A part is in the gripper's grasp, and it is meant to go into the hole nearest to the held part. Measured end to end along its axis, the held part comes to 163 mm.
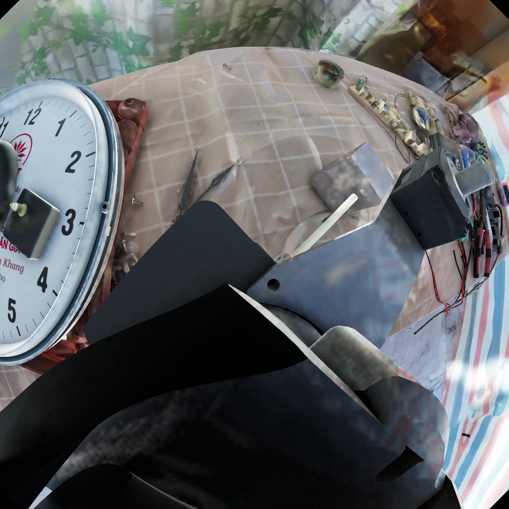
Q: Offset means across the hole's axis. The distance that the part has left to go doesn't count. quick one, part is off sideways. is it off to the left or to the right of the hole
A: to the left
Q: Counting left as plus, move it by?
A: -4 mm
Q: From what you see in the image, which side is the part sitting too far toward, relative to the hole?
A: The left
